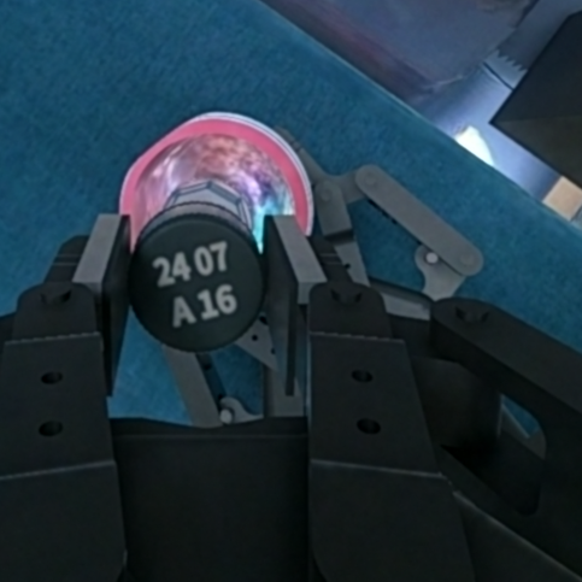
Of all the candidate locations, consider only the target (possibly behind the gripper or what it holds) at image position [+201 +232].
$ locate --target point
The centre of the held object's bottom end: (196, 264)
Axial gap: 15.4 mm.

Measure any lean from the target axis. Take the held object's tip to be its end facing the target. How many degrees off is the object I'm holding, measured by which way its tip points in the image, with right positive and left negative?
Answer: -6°
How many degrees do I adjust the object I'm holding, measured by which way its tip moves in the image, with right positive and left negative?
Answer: 6°
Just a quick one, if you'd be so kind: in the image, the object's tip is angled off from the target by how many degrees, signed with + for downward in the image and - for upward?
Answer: -3°
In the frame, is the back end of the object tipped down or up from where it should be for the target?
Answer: down
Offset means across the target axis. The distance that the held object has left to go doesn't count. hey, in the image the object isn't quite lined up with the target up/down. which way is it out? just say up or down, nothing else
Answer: down
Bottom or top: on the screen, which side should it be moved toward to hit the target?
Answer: top
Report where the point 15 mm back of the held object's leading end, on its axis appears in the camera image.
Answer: (197, 280)
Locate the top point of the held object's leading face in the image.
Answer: (196, 199)
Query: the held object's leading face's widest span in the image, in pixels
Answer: 131 px
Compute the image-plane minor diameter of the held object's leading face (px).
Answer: 129 px
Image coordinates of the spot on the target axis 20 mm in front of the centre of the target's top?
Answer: (194, 244)
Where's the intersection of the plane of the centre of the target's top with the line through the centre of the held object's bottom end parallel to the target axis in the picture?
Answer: (201, 253)
